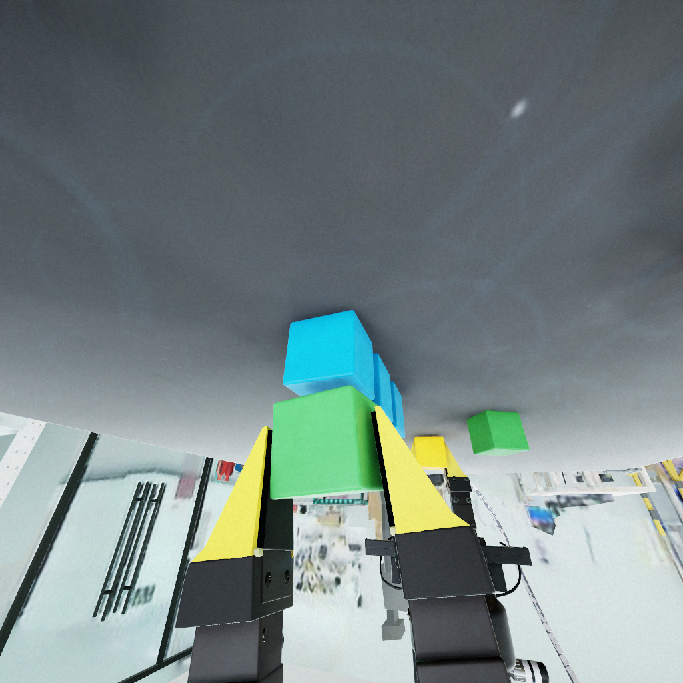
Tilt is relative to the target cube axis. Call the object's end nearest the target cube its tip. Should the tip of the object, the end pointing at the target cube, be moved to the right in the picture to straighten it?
Yes
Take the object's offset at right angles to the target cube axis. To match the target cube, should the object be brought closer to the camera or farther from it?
Farther
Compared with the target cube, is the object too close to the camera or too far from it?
Too close
